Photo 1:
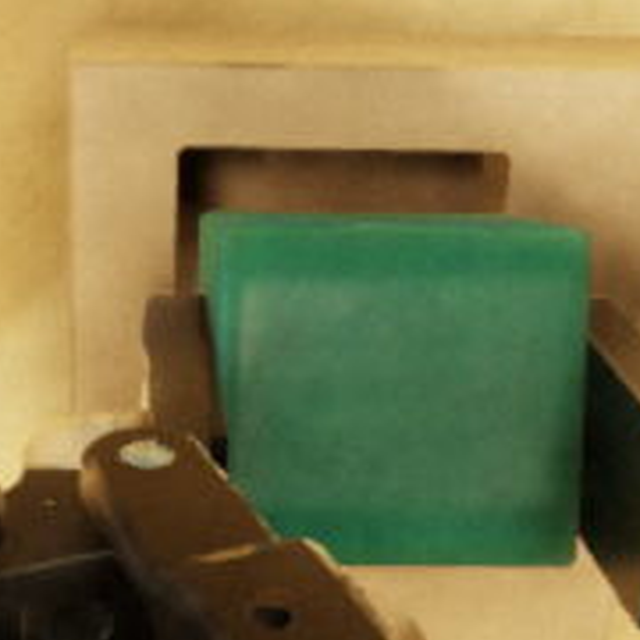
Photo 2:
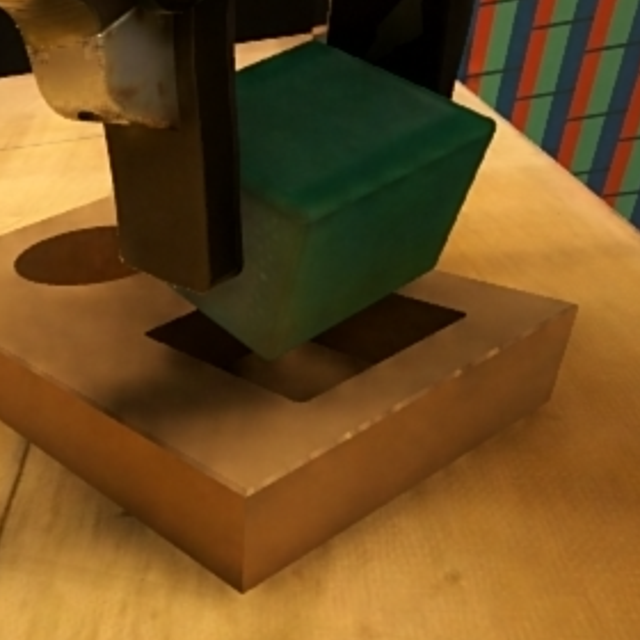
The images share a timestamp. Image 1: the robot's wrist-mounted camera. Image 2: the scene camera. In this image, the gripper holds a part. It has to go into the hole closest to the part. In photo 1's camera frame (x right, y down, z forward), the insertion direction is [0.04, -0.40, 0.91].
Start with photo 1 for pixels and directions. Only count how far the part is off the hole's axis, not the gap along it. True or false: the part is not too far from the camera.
False
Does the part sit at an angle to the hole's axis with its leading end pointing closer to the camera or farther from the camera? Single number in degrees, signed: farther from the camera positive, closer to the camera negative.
15
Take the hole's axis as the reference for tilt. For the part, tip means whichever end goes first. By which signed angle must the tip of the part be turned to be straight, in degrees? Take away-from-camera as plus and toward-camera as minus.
-15°
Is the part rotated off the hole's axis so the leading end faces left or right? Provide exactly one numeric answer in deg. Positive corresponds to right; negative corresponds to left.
-9
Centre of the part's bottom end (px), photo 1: [354, 361]
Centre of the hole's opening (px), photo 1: [333, 294]
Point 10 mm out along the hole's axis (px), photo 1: [341, 324]
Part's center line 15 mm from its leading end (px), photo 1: [380, 381]
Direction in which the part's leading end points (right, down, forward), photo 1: [-0.03, -0.12, 0.99]
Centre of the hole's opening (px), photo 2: [297, 324]
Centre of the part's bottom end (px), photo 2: [274, 263]
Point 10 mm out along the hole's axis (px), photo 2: [301, 271]
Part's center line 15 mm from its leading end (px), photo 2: [295, 184]
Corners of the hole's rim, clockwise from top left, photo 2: [141, 334], [295, 265], [470, 314], [301, 404]
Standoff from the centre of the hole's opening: 11.1 mm
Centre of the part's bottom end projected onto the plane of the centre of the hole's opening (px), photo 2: [271, 321]
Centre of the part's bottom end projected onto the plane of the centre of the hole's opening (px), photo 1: [345, 325]
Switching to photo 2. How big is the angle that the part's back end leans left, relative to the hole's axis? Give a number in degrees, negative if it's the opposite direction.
-10
